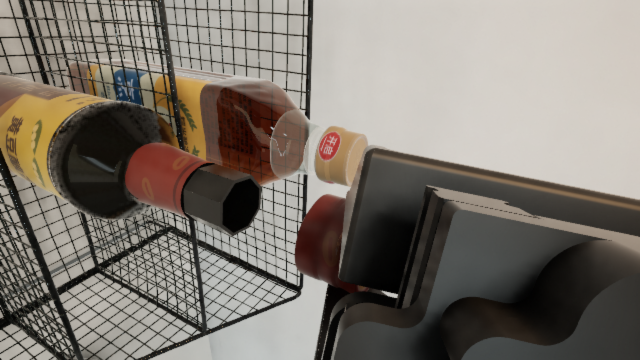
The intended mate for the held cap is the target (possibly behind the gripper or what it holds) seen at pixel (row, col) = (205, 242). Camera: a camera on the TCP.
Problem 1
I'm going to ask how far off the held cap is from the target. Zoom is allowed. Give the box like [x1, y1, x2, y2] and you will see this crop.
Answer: [170, 120, 350, 300]
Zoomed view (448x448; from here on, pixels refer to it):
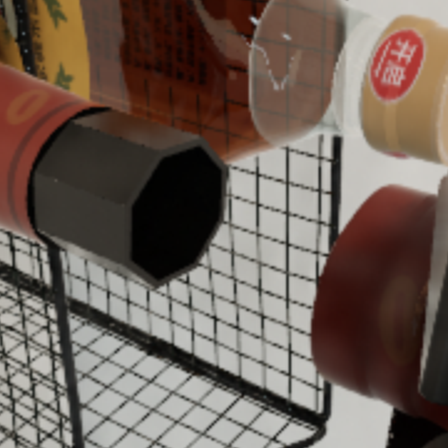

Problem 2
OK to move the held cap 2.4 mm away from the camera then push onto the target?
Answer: Not yet. That move goes the wrong way. Shift the held cap 2.4 mm towards the camera. Then slide it straight on.

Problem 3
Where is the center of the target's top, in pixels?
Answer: [179, 213]

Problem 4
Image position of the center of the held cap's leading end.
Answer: [360, 279]

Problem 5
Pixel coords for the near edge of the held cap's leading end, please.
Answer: [315, 263]

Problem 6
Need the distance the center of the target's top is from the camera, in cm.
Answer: 14.3 cm

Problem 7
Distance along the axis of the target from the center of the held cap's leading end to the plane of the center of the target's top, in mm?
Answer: 34.7 mm

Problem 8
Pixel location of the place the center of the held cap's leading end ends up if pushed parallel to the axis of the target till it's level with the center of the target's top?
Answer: [187, 216]

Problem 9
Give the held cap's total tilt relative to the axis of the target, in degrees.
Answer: 1°
